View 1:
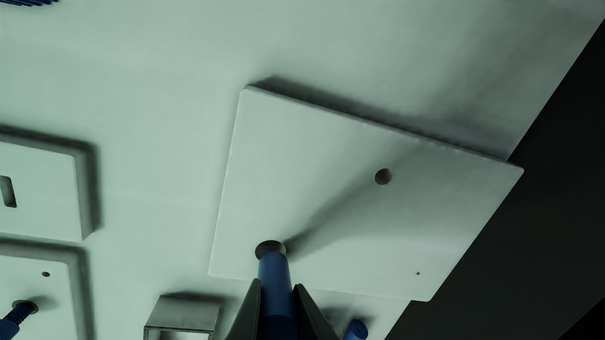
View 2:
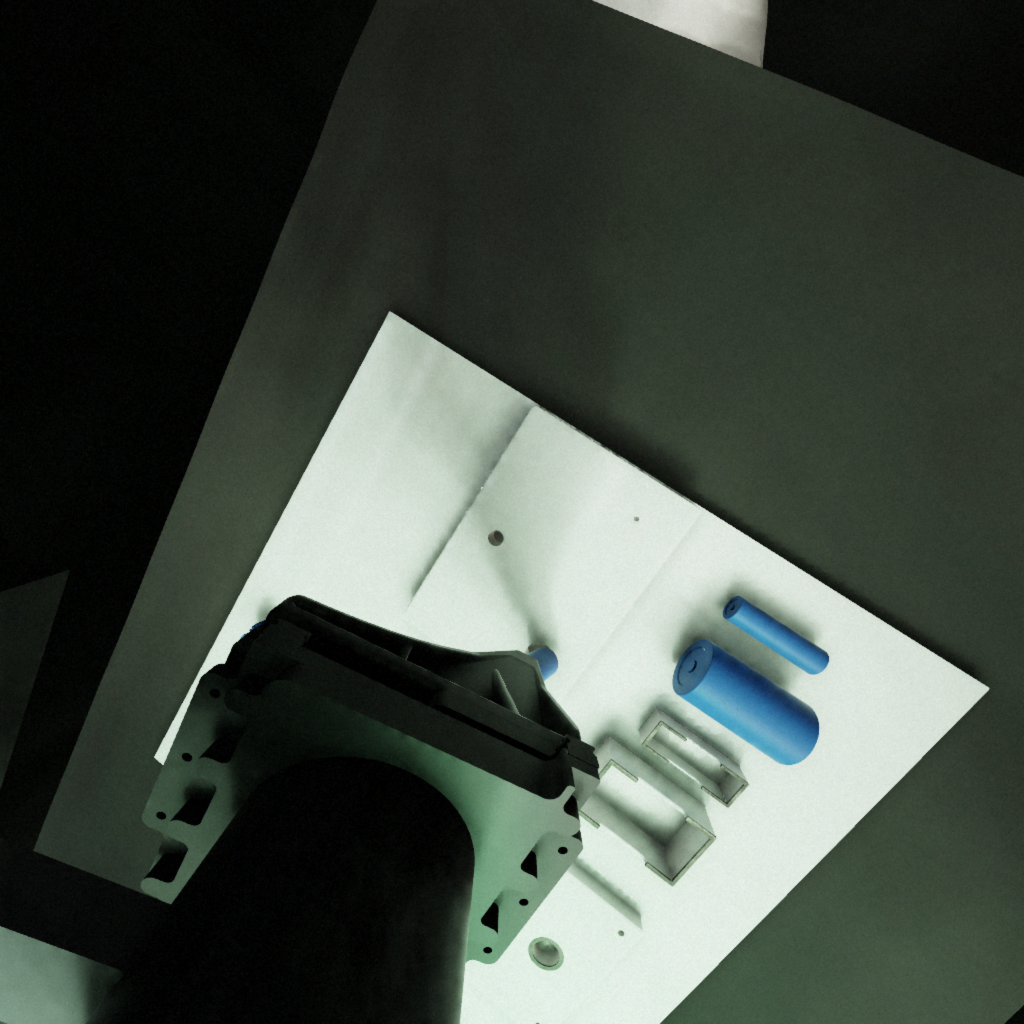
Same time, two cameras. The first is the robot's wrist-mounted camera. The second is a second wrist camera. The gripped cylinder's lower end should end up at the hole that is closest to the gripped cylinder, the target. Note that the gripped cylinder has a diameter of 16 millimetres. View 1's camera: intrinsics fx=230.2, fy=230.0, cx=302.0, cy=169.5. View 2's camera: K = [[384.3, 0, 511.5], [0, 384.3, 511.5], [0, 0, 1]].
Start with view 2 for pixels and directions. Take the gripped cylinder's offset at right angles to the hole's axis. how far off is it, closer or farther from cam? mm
closer, 1.2 mm
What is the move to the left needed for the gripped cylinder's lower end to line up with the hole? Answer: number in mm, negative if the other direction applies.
4.3
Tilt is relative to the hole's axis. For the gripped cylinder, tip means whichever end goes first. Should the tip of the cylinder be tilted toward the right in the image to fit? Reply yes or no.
no
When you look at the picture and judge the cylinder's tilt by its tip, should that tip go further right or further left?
The tip should go further left.
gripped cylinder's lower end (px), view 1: (273, 264)
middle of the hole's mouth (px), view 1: (270, 252)
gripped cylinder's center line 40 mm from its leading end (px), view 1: (275, 317)
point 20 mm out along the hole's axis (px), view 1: (269, 283)
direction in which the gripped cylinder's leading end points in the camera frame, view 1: [-0.14, -0.08, 0.99]
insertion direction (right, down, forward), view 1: [-0.10, -0.42, 0.90]
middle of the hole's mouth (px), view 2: (538, 657)
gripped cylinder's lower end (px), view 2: (545, 661)
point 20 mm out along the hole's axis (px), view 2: (533, 673)
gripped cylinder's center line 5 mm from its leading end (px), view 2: (541, 663)
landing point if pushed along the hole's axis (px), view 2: (546, 657)
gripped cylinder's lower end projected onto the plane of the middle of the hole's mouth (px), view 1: (273, 257)
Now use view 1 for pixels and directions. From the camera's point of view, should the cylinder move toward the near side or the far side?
Toward the near side.
